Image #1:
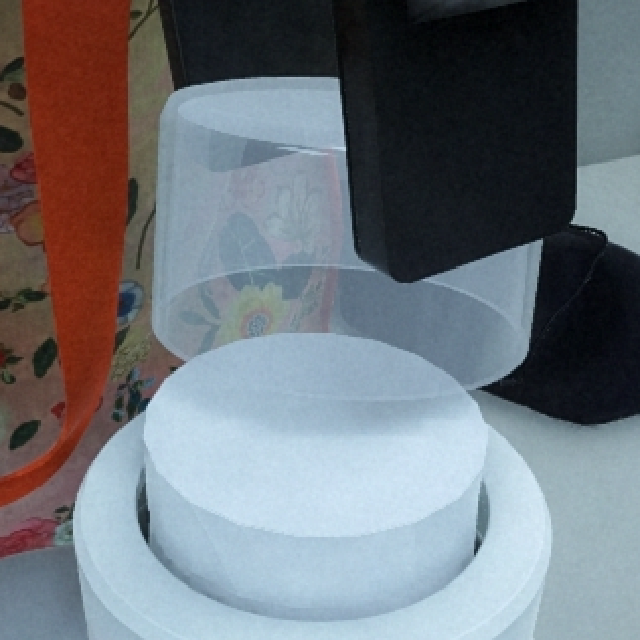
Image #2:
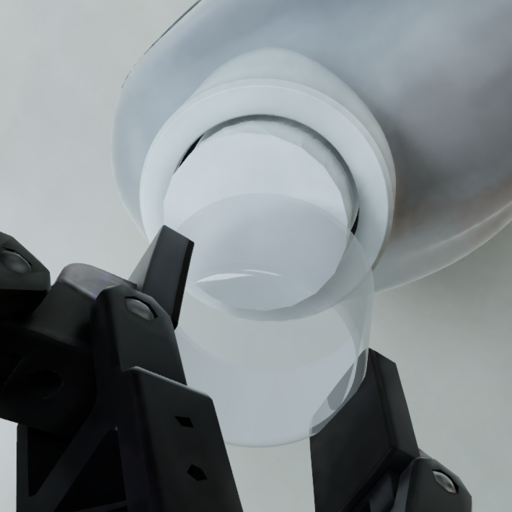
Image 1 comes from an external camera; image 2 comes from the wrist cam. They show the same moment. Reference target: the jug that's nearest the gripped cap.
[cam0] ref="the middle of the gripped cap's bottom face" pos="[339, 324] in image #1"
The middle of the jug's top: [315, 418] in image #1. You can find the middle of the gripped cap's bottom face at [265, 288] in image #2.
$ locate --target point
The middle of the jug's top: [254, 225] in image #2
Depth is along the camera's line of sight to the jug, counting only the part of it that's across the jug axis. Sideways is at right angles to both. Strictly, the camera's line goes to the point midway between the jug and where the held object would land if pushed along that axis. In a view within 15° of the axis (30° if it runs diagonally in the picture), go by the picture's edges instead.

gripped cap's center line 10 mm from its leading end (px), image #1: [346, 245]
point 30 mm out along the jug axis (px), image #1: [328, 178]
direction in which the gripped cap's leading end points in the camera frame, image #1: [-0.06, 0.91, 0.40]
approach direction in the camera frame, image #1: [-0.04, 0.83, 0.56]
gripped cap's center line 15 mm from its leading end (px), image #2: [257, 329]
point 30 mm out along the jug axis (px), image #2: [221, 279]
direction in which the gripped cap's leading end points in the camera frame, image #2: [0.09, -0.55, 0.83]
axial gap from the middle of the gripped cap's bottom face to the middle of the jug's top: 6 mm
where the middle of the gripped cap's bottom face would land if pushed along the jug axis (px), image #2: [270, 277]
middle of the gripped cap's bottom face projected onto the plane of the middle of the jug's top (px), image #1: [337, 363]

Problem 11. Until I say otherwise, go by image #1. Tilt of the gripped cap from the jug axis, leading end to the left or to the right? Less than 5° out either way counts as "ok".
ok

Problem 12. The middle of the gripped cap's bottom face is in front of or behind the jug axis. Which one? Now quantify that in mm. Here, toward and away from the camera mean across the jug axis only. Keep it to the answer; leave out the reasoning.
behind, 12 mm

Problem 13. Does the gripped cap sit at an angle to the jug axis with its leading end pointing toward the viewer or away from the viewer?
toward
